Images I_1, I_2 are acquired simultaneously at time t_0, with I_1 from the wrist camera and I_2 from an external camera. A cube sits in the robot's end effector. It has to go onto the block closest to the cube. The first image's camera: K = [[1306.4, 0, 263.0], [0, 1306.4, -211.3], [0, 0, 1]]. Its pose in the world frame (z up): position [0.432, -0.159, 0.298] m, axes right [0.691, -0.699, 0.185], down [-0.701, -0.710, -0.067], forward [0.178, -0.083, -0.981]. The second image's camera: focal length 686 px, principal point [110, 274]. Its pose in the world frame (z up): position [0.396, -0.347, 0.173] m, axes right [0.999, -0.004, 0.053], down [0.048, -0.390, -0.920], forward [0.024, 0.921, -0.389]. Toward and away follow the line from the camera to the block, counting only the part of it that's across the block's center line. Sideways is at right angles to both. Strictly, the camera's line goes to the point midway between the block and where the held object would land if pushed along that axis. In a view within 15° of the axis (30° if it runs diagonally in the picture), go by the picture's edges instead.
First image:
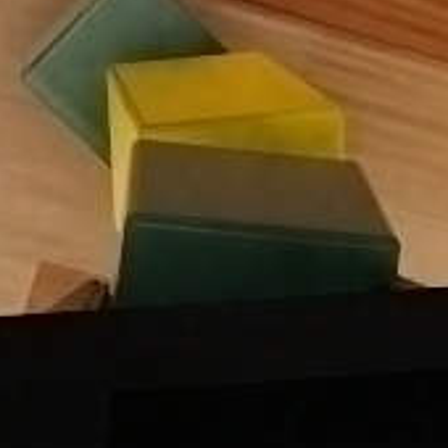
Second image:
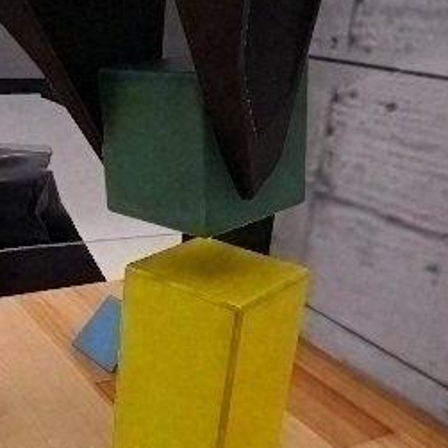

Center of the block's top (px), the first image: [249, 222]
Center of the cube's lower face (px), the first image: [233, 261]
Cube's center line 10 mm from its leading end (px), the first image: [238, 293]
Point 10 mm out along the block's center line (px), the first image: [263, 243]
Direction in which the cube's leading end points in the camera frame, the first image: [-0.08, -0.01, 1.00]
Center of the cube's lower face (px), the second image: [204, 208]
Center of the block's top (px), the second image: [218, 265]
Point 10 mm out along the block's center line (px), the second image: [224, 220]
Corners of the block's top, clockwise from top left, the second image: [122, 263], [201, 233], [312, 268], [241, 307]
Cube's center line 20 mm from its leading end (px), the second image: [201, 109]
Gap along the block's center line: 11.8 mm
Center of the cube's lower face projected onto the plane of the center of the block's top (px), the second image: [198, 261]
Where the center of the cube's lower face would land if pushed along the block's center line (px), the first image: [219, 236]
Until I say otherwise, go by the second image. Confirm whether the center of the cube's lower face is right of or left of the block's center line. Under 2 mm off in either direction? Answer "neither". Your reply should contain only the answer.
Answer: Left
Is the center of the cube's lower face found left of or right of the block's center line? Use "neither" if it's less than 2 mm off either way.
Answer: Left
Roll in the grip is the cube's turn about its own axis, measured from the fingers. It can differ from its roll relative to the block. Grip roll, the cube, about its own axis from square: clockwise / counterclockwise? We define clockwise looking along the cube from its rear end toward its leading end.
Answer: Clockwise
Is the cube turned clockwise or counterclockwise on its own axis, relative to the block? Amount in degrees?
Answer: Clockwise, 10°
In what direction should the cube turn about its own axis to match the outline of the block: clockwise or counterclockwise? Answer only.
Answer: Counterclockwise
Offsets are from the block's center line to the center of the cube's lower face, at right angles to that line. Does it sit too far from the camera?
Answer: Yes.
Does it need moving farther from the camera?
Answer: No.
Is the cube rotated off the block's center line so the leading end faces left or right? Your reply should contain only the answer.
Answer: Right
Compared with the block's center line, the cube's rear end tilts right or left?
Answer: Left
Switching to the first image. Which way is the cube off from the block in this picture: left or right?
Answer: left
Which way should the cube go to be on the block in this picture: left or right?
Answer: right
